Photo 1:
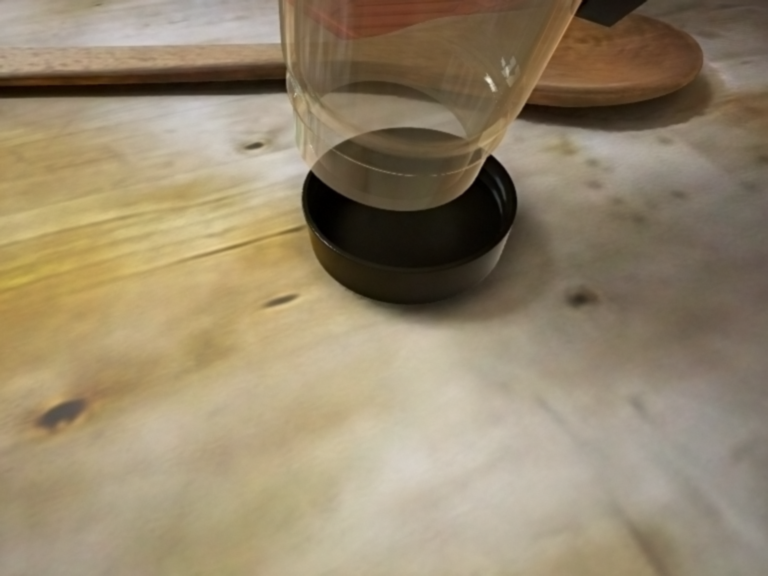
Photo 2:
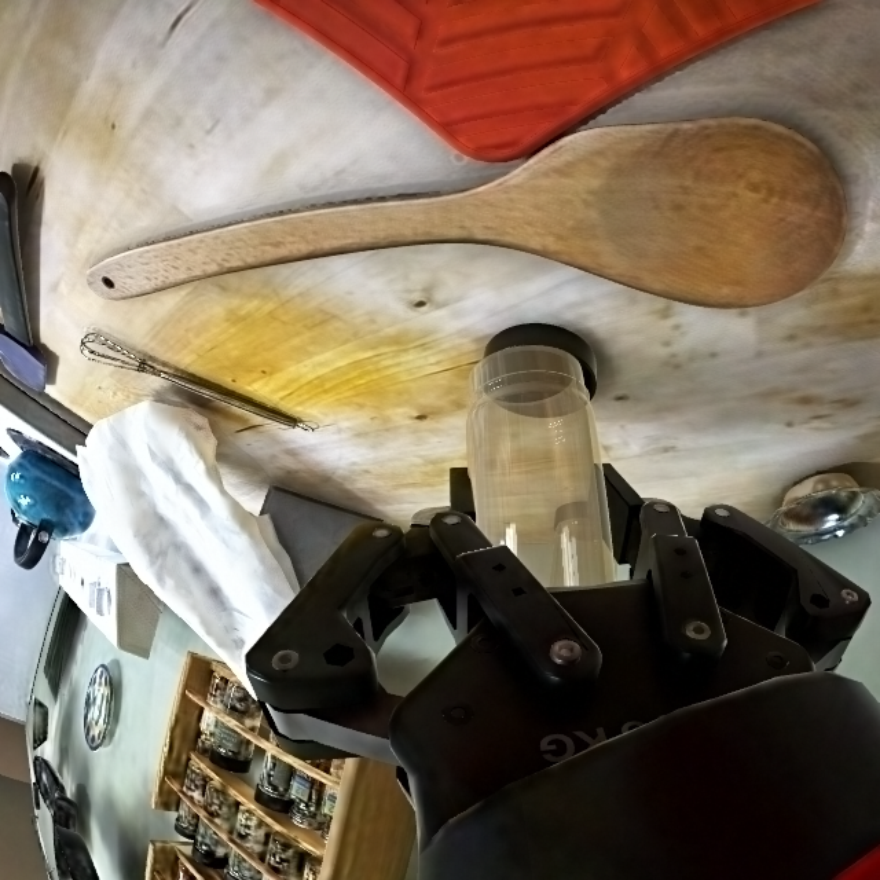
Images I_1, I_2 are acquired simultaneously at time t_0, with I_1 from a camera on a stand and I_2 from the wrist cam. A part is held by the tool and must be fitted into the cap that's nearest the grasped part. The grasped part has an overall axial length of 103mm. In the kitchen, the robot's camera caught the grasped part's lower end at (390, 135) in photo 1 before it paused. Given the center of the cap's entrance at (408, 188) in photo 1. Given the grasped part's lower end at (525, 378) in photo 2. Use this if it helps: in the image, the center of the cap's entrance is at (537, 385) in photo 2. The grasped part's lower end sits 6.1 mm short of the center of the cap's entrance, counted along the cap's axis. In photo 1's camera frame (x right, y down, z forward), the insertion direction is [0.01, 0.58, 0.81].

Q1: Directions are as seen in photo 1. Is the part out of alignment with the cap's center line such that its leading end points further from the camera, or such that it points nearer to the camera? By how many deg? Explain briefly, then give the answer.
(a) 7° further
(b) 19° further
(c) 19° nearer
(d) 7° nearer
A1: If it were straight, the part would be seen about 57° from end-on
It's seen about 50° from end-on
Its rear end leans 57 - 50 = 7° nearer to the camera, so its leading end points further from the camera
So: a
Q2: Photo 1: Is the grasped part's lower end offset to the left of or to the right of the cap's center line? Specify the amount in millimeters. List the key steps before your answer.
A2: Leading end at (390, 135), cap at (408, 188)
Gap along the axis ≈ 6.1 mm
Pushed straight in, it lands at (390, 157)
Its miss has a component of 18.8 px to the left
Scale that way ≈ 4.18 px/mm
Offset = 18.8 / 4.18 = 4.5 mm
So: 4.5 mm left
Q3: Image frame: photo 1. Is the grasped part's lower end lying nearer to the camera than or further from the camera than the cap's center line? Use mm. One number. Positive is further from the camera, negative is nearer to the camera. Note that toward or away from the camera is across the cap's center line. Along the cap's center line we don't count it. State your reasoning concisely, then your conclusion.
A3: Photo 1: leading end at (390, 135), cap at (408, 188)
Photo 2: leading end at (525, 378), cap at (537, 385)
Let g be the gap along the axis, d the offset away from photo 1's camera, and s the offset to the right in photo 1
s ≈ -4.5 mm
In photo 1 it looks 11.9 mm out along the axis: 0.76 g + 0.65 d + 0.02 s = 11.9
In photo 2 it looks -2.0 mm out along the axis: 0.79 g - 0.61 d - 0.03 s = -2.0
Solving: g = 6.1 mm, d = 11.4 mm
So: 11.4
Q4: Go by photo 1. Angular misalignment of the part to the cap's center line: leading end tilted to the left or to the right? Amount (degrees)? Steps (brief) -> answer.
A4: Leading end at (390, 135)
20 mm back along its center line: (410, 51)
If it were straight, that would be at (391, 42)
The difference has a component of 18.7 px to the right
At about 5.2 px/mm, that's 18.7 / 5.2 = 3.6 mm
Its rear end leans asin(3.6 / 20) = 10° that way, so its leading end points to the left
So: 10° left
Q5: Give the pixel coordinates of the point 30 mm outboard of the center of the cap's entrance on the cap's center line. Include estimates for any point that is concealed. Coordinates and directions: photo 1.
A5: (416, 48)
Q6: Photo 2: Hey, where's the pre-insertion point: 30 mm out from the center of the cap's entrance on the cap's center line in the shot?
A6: (531, 447)
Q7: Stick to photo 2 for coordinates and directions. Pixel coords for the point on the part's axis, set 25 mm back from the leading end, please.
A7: (531, 437)
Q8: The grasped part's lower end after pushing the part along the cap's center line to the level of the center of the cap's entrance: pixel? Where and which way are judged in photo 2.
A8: (526, 366)
